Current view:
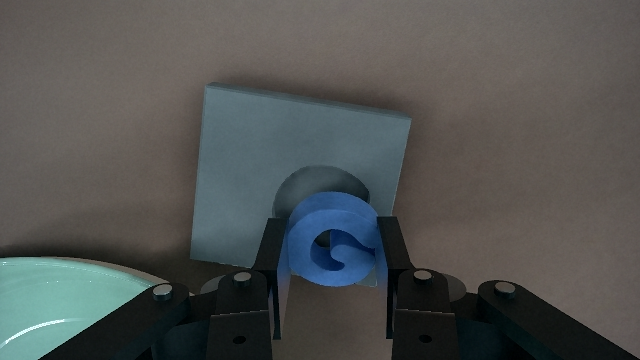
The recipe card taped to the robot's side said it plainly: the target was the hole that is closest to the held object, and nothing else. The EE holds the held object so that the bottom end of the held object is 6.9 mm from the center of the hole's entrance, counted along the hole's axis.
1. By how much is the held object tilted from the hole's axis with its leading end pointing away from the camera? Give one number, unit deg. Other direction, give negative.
-11.7
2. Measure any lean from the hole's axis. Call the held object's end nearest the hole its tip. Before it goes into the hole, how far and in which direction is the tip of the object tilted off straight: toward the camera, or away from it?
11.7° toward the camera
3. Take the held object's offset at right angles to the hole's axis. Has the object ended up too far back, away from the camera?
Yes
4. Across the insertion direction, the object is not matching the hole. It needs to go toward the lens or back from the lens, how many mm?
Toward the lens, 4 mm.
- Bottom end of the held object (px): (332,228)
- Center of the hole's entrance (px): (321,209)
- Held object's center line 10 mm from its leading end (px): (332,245)
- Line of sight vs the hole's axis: 20.0°
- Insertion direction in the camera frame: [0.03, -0.28, 0.96]
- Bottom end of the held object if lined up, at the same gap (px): (320,216)
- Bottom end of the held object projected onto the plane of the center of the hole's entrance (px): (332,221)
